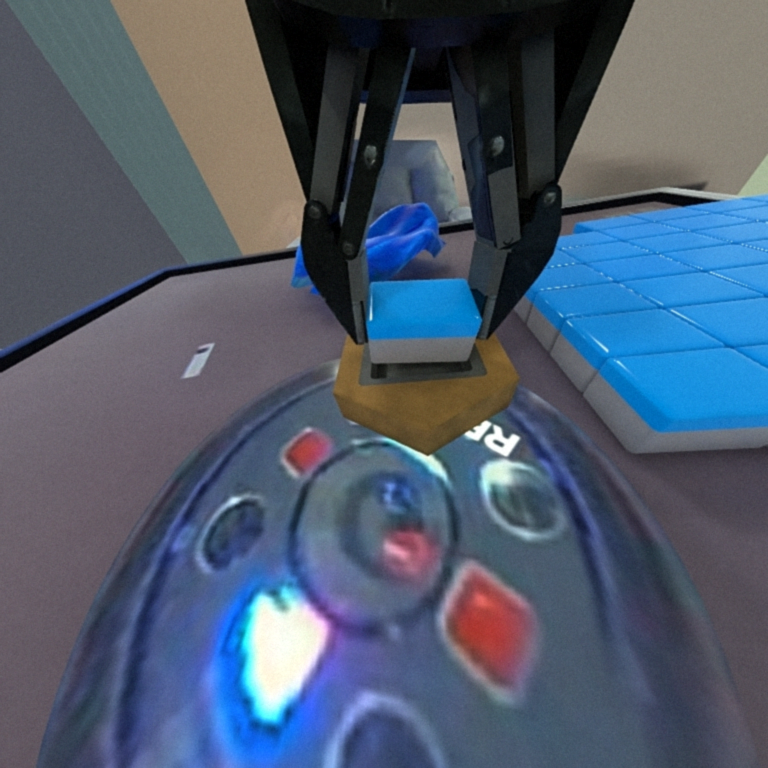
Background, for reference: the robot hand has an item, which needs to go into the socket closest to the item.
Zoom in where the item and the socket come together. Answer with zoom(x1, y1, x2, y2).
zoom(320, 210, 540, 430)
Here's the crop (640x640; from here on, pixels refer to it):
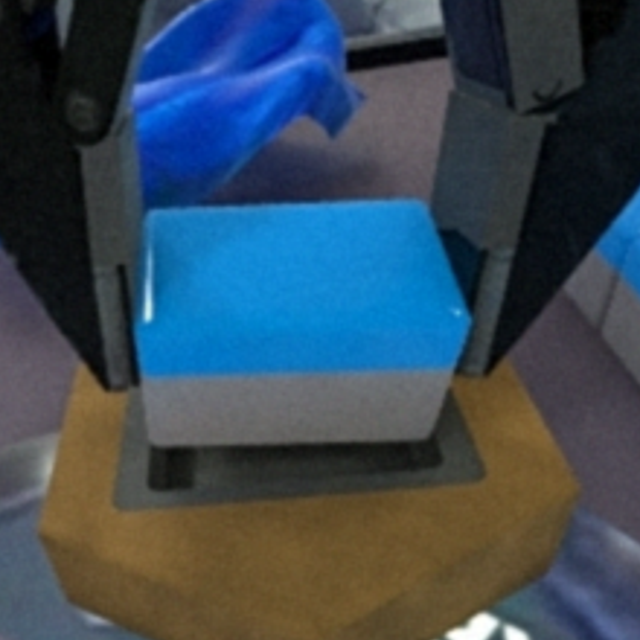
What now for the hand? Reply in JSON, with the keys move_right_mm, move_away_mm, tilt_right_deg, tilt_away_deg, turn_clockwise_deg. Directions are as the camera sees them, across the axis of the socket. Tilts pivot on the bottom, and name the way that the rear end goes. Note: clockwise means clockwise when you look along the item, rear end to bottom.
{"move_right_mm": 0.2, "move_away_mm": 0.0, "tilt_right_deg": -6, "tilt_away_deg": 8, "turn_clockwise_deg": 0}
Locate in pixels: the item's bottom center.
(281,379)
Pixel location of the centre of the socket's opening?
(284,413)
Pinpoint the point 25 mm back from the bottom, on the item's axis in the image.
(291,267)
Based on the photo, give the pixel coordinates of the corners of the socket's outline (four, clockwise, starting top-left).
(157,371), (401,346), (447,467), (145,492)
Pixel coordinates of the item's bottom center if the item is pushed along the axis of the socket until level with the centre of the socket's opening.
(283,413)
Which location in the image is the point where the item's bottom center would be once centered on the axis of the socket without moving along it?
(282,379)
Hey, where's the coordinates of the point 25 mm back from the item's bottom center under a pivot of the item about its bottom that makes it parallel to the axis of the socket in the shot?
(275,257)
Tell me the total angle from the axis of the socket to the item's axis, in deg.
9.7 degrees
